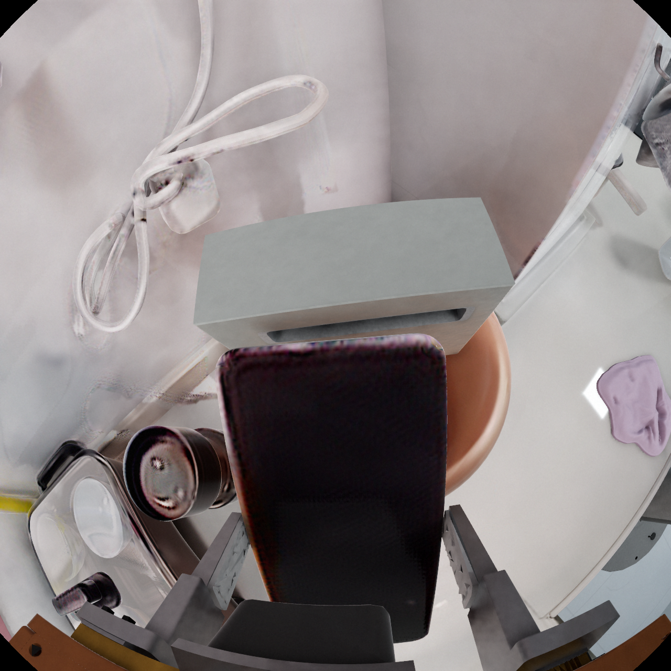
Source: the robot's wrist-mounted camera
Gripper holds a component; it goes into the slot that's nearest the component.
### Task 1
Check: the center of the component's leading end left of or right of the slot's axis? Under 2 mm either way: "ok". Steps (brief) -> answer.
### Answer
Leading end at (324,340), slot at (367,325)
Gap along the axis ≈ 12.3 mm
Pushed straight in, it lands at (321,305)
Its miss has a component of 43.0 px left
Scale that way ≈ 2.7 px/mm
Offset = 43.0 / 2.7 = 15.9 mm
Final answer: Left
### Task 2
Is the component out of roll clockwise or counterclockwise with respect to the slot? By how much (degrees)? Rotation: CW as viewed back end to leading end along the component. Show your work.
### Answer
Across its leading end, its midline runs from (225,348) to (428,331)
Matched to the slot, that would run from (227,348) to (429,331)
So it's rolled about 3° clockwise
Final answer: Clockwise, 3°
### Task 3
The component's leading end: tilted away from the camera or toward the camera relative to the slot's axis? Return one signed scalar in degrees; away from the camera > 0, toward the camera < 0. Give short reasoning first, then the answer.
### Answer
If it were straight, the component would be seen about 71° from end-on
It's seen about 94° from end-on
Its back end leans 94 - 71 = 23° away from the camera, so its leading end points toward the camera
Final answer: -23
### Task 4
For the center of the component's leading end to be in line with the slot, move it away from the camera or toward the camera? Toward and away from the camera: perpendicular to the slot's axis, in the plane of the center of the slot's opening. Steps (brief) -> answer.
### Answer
Leading end at (324,340), slot at (367,325)
Gap along the axis ≈ 12.3 mm
Pushed straight in, it lands at (321,305)
Its miss has a component of 24.6 px toward the camera
Scale that way ≈ 1.06 px/mm
Offset = 24.6 / 1.06 = 23.2 mm
Final answer: Away
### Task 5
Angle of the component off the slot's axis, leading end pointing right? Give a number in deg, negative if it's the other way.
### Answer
1
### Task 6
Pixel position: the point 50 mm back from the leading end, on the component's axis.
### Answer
(338,479)
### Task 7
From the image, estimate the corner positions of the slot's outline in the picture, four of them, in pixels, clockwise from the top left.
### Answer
(264,332), (468,307), (459,320), (275,343)
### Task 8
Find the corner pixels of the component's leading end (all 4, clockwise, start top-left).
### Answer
(220,349), (230,347), (425,330), (432,331)
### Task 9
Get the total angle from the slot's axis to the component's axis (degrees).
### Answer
23°
